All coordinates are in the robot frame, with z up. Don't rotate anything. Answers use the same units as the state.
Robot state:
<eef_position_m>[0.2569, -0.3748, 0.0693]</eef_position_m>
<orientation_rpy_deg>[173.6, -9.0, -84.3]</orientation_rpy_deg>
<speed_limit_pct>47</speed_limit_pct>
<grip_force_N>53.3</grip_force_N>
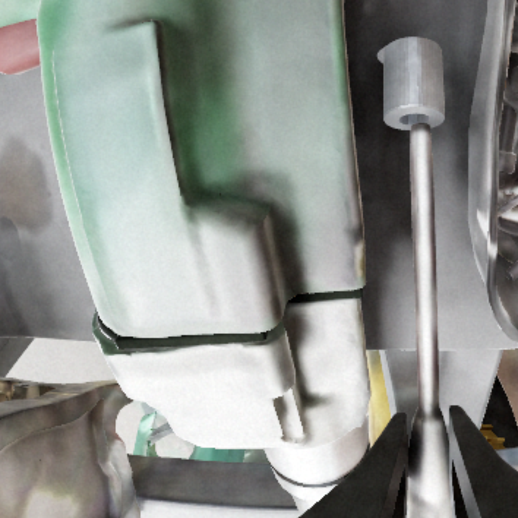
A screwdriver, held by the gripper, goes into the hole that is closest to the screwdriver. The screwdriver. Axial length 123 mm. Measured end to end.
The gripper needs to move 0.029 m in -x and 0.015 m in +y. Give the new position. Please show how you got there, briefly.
Now at [0.2569, -0.3748, 0.0693]
Move by [-0.0290, 0.0150, 0.0000]
x: 0.2569 - 0.0290 = 0.2279
y: -0.3748 + 0.0150 = -0.3598
z: 0.0693 + 0.0000 = 0.0693
Final answer: [0.2279, -0.3598, 0.0693]
